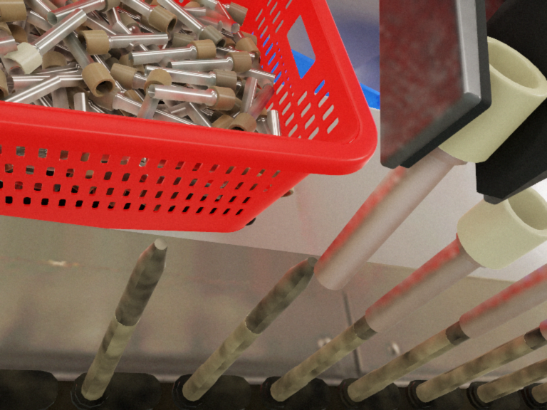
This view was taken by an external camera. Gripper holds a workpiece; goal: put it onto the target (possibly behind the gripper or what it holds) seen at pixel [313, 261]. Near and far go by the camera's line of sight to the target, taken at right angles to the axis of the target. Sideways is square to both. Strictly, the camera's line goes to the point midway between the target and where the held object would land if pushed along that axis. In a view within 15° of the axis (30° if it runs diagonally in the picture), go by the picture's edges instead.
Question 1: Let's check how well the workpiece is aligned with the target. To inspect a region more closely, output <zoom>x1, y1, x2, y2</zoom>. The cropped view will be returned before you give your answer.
<zoom>290, 220, 390, 320</zoom>
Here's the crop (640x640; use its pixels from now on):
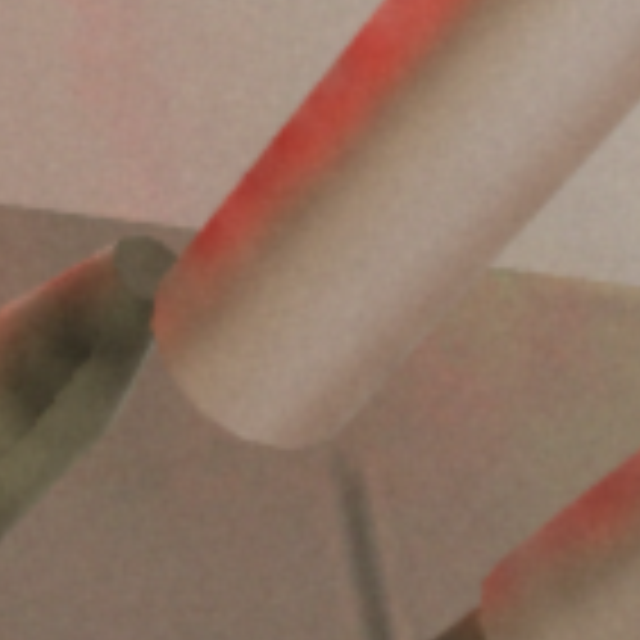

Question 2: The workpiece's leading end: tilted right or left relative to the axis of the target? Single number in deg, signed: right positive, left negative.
+4

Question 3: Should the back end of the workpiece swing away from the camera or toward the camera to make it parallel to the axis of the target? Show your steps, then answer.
Leading end at (256, 347)
20 mm back along its center line: (447, 123)
If it were straight, that would be at (454, 155)
The difference has a component of 19.3 px away from the camera
At about 14.62 px/mm, that's 19.3 / 14.62 = 1.3 mm
Its back end leans asin(1.3 / 20) = 4° that way, so its leading end points toward the camera
So: Toward

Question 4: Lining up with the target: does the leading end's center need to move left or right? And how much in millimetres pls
6.8 mm left
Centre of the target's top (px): (148, 267)
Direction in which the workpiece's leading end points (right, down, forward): [-0.38, 0.63, 0.68]

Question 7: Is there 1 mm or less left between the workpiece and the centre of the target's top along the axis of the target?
Yes
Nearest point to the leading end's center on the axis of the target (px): (154, 262)
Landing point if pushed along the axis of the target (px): (250, 353)
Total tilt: 5°
